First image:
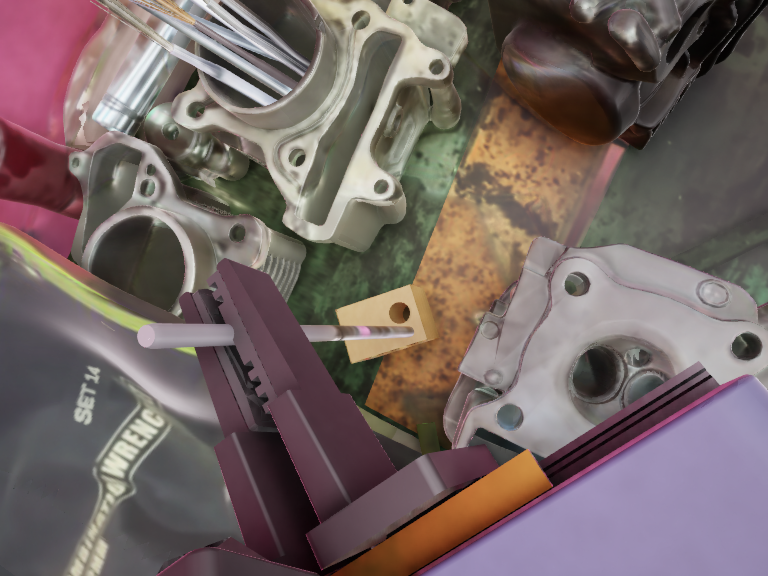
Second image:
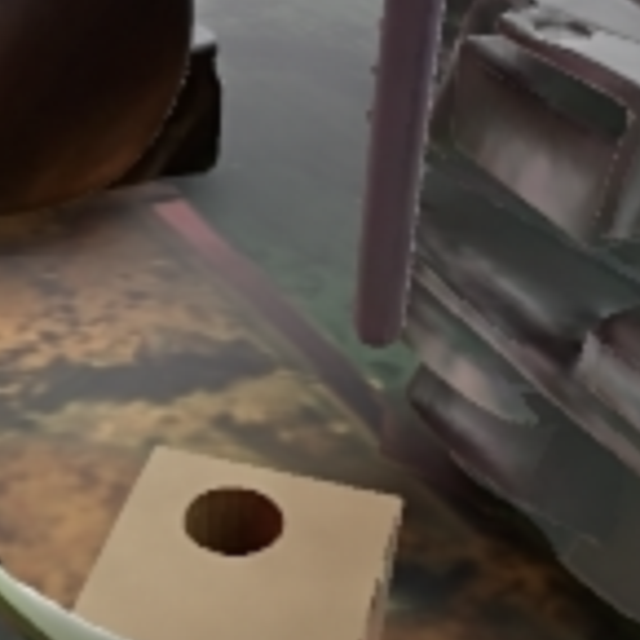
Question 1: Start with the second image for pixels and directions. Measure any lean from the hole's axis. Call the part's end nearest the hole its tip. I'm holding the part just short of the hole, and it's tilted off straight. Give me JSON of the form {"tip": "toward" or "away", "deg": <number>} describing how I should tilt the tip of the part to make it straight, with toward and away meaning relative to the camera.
{"tip": "toward", "deg": 5}

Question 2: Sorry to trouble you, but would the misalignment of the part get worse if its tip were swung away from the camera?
Yes

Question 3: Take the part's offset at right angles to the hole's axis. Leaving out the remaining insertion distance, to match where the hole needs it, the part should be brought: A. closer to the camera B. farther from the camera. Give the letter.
A

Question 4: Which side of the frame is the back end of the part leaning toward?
Left

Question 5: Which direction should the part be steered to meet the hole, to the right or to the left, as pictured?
It should be steered to the left.

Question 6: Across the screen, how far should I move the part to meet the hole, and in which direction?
12.8 mm to the left
